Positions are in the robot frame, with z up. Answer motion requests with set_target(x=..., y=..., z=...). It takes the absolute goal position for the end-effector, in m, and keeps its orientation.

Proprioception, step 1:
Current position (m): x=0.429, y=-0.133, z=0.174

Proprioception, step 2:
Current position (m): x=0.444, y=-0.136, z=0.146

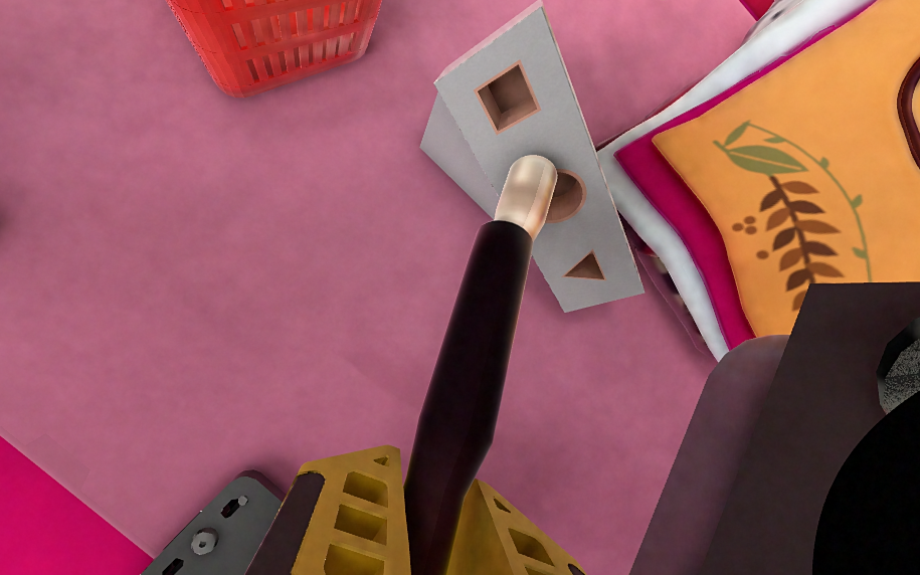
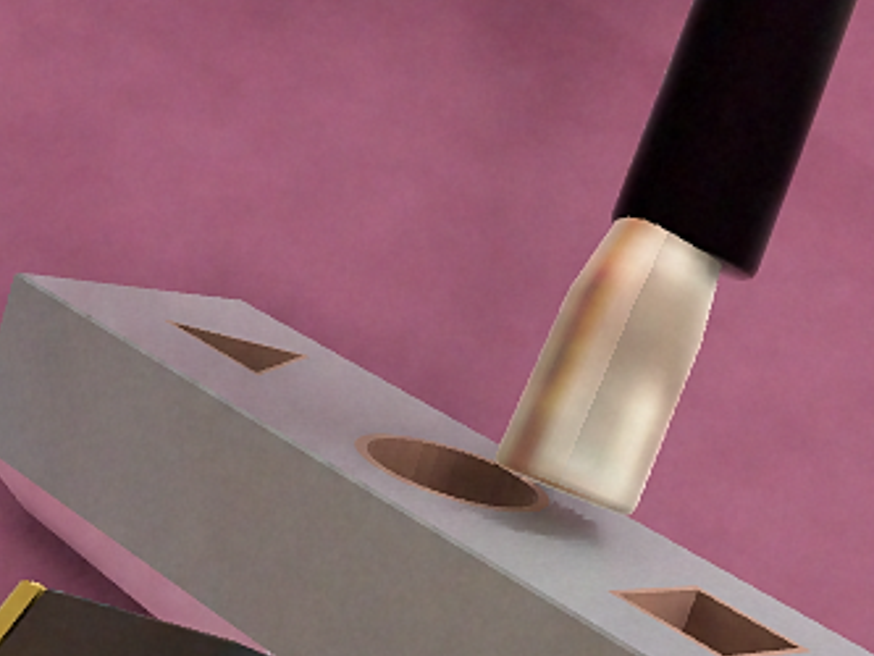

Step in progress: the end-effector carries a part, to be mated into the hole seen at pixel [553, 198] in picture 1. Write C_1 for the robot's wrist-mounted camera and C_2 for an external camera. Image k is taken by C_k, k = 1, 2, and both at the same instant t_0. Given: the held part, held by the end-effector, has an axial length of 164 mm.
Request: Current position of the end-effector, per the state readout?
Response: x=0.444, y=-0.136, z=0.146

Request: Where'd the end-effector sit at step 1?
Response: x=0.429, y=-0.133, z=0.174

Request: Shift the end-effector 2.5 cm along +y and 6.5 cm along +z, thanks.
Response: set_target(x=0.444, y=-0.111, z=0.211)
